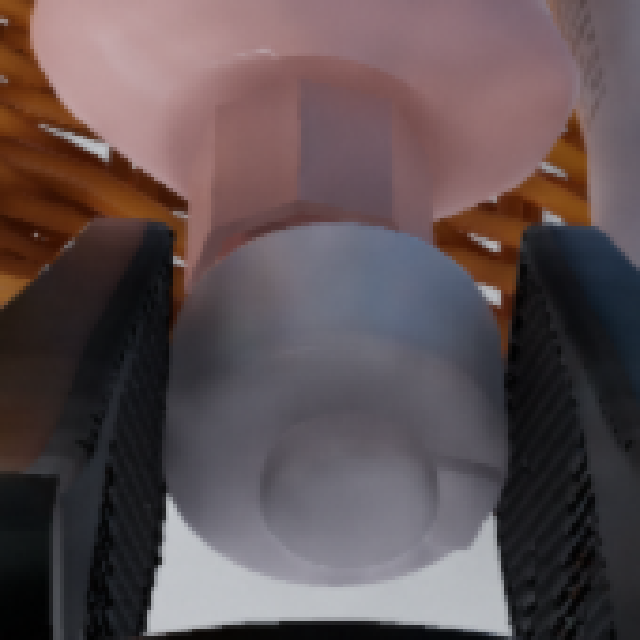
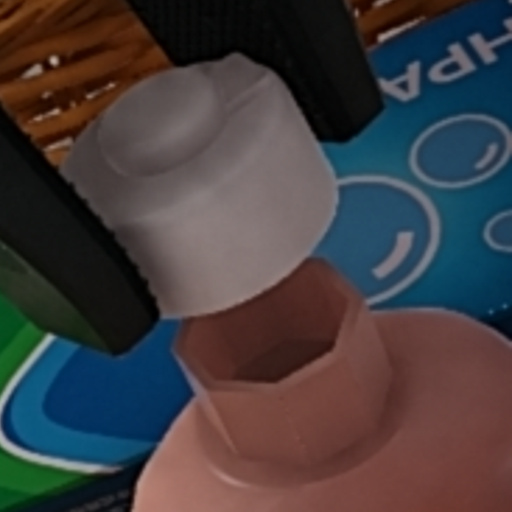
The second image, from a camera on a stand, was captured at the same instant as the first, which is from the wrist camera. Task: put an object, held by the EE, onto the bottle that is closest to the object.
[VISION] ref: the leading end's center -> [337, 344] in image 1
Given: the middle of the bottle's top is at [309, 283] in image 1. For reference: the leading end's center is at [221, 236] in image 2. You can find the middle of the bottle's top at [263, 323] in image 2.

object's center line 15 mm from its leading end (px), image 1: [336, 478]
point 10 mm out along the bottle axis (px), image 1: [308, 378]
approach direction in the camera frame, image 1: [-0.08, -0.76, 0.65]
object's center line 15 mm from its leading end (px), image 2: [159, 136]
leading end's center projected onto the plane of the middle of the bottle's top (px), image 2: [247, 294]
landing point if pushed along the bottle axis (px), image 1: [337, 248]
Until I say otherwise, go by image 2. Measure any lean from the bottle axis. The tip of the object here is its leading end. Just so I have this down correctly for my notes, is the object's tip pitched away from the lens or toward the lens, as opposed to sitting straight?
Toward
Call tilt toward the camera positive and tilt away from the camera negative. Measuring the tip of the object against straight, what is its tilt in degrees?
+8°
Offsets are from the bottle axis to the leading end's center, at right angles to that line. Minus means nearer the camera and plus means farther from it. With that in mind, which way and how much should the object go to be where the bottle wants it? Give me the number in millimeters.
-4.9 mm
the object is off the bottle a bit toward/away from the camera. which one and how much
away, 4.9 mm
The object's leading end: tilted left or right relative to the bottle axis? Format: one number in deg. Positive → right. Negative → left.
6
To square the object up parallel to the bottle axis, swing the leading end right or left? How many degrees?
left, 6°
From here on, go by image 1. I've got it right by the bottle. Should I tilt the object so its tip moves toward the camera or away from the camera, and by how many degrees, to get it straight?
Tip toward the camera, 10°
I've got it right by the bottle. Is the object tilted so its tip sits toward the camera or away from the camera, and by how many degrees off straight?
Tip away from the camera, 10°
